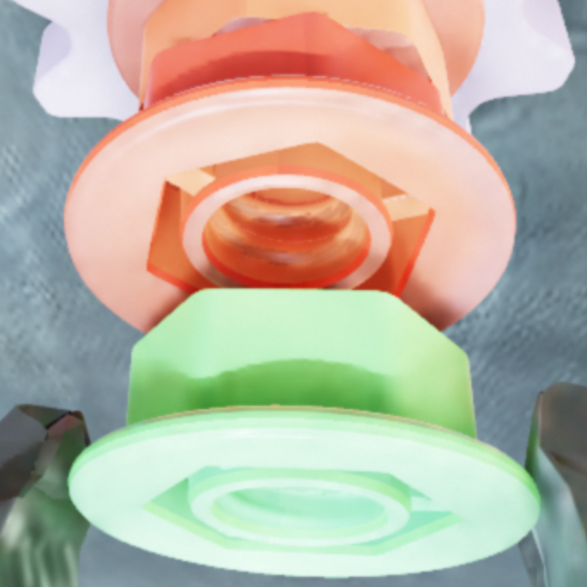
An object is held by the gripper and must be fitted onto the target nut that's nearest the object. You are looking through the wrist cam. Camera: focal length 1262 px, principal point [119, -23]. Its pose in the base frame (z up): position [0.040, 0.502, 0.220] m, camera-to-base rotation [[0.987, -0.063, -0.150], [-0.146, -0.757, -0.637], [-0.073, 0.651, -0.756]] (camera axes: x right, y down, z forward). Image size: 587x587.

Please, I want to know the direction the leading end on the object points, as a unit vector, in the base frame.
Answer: [0.03, 0.18, -0.98]
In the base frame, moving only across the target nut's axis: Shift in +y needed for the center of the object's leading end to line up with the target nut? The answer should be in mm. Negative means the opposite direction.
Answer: 9.2
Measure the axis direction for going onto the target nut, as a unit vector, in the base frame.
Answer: [0.00, 0.00, -1.00]
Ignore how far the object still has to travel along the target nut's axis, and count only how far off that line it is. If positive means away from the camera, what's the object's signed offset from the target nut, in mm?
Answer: +9.2 mm
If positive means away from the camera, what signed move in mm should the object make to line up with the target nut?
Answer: -9.2 mm
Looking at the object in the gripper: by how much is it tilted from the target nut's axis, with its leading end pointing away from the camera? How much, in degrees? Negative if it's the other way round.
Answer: -10.3
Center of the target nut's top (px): [286, 248]
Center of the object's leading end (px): [296, 353]
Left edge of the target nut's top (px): [63, 250]
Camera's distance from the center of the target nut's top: 10.1 cm
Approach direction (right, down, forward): [0.07, -0.65, 0.76]
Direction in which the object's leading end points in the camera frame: [0.08, -0.78, 0.63]
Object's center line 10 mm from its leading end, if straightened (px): [301, 470]
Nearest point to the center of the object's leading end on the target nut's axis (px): [287, 284]
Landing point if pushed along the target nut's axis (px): [295, 318]
